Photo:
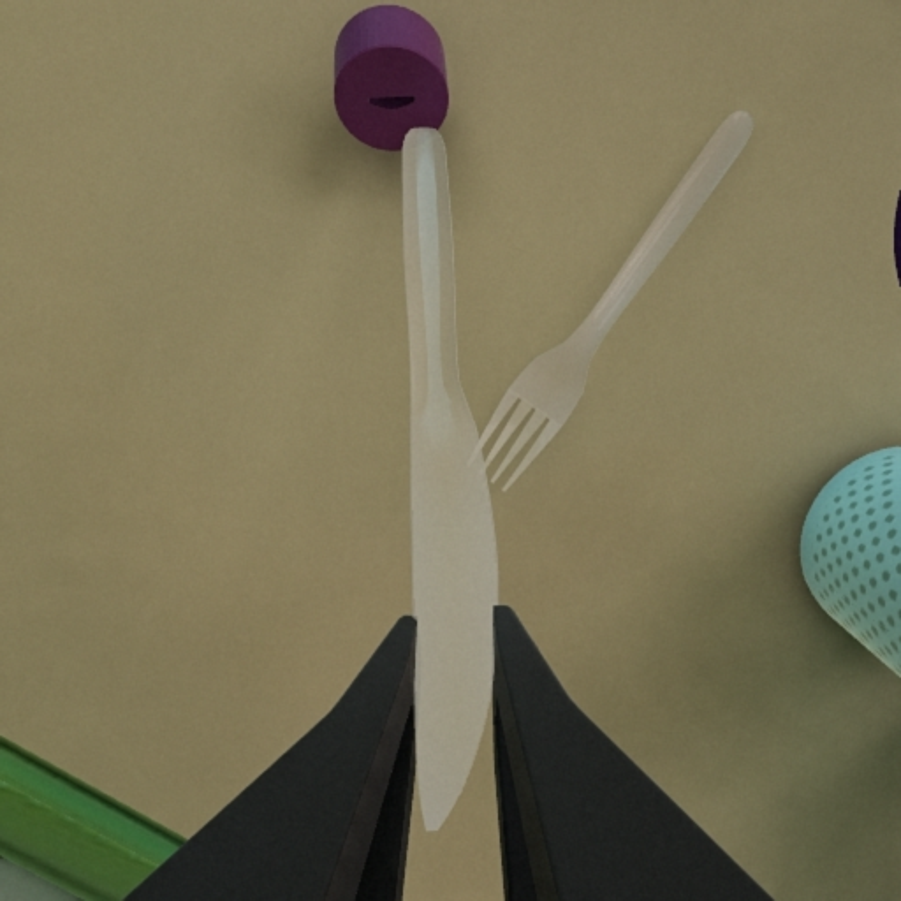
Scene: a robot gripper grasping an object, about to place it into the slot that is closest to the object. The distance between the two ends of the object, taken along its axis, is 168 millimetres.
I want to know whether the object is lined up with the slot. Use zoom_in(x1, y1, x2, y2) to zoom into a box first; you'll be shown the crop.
zoom_in(350, 70, 570, 290)
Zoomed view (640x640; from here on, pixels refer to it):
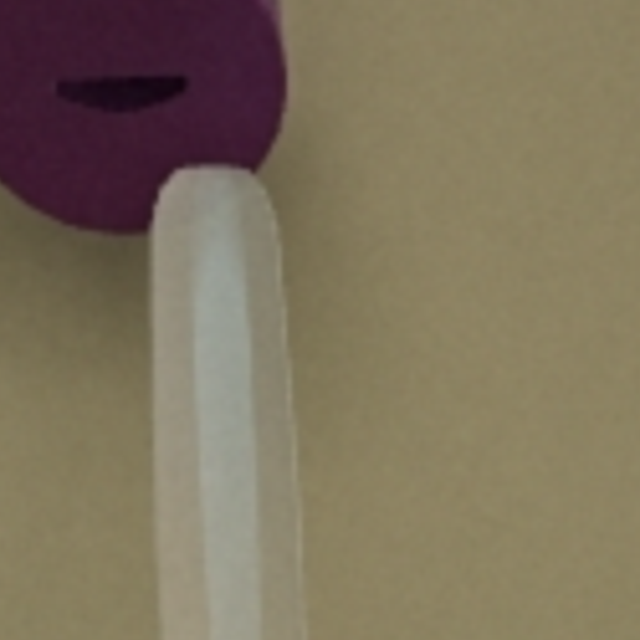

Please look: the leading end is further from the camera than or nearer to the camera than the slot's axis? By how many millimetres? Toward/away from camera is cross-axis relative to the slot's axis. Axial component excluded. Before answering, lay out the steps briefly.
Leading end at x=210, y=168, slot at x=121, y=95
Gap along the axis ≈ 2.9 mm
Pushed straight in, it lands at x=209, y=147
Its miss has a component of 55.8 px further from the camera
Scale that way ≈ 9.53 px/mm
Offset = 55.8 / 9.53 = 5.9 mm
Final answer: 5.9 mm further

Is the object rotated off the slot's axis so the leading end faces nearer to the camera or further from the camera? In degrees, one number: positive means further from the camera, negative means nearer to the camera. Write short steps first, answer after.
Leading end at x=210, y=168
50 mm back along its center line: x=233, y=547
If it were straight, that would be at x=241, y=579
The difference has a component of 30.6 px nearer to the camera
At about 8.12 px/mm, that's 30.6 / 8.12 = 3.8 mm
Its back end leans asin(3.8 / 50) = 4° that way, so its leading end points further from the camera
Final answer: +4
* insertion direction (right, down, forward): [-0.07, -0.91, 0.40]
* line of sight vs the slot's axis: 37 deg
